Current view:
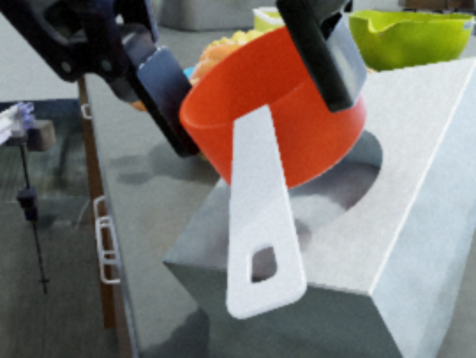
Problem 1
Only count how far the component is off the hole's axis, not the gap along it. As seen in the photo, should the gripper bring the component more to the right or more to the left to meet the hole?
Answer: It should bring it more to the left.

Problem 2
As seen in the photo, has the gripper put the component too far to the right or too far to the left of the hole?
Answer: It has put it too far to the right.

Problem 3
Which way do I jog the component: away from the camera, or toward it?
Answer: toward

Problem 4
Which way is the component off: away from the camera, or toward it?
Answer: away
